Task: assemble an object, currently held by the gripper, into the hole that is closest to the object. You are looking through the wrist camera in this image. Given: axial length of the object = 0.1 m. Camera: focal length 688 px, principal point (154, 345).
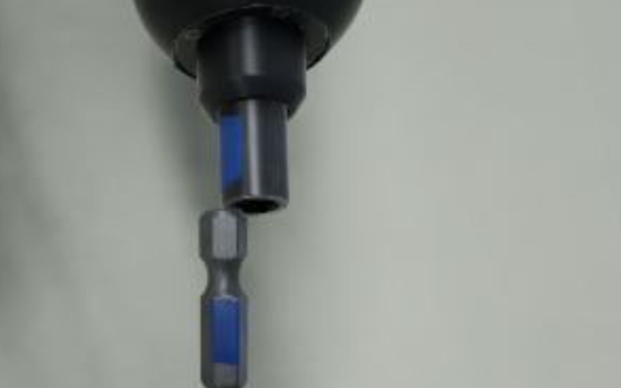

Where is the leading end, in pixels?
(223, 210)
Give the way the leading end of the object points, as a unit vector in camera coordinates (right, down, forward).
[-0.02, -0.99, -0.14]
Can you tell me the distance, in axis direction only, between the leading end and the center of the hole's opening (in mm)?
1.2 mm
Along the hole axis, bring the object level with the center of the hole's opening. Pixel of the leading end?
(222, 202)
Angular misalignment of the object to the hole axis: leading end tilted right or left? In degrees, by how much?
Right, 1.4°
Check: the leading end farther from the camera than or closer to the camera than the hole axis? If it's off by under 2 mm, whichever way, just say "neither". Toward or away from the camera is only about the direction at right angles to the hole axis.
Closer
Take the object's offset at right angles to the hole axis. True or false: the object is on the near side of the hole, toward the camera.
True
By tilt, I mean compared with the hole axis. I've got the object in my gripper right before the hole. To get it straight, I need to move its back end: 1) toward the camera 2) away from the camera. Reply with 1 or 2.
1
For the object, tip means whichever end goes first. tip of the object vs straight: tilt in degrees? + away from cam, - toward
-13.1°
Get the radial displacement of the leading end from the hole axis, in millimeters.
5.9 mm
